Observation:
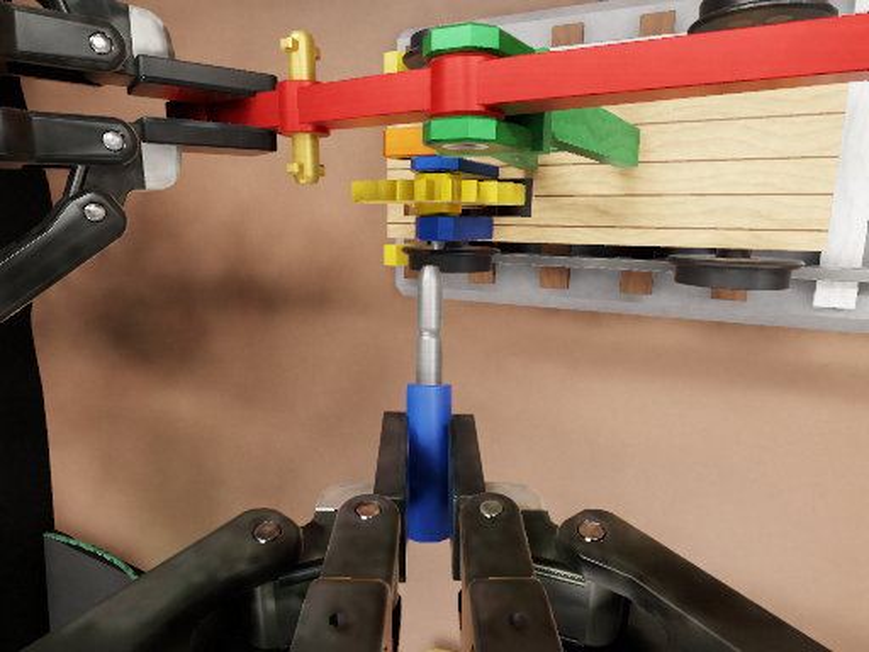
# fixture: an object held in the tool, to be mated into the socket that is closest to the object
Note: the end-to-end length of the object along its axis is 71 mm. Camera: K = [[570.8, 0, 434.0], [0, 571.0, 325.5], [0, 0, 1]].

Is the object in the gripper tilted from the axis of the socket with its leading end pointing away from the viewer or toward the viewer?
Away
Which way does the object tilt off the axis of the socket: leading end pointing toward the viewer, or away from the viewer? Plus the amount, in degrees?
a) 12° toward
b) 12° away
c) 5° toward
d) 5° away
b
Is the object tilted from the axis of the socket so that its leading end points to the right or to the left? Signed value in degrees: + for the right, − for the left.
0
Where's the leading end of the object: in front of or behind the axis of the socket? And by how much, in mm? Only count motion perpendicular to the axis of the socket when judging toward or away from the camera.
Unclear from this view: somewhere between 8.0 mm in front and 7.0 mm behind. I'd look again from closer, or from another side.
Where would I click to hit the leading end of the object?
x=430, y=266
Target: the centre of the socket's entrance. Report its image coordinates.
x=465, y=146
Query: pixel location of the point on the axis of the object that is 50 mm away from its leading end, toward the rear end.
x=428, y=454
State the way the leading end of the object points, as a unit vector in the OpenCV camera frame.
[0.01, -1.00, 0.02]
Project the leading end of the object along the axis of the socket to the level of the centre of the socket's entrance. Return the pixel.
x=431, y=145
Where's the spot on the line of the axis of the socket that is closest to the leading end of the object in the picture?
x=462, y=267
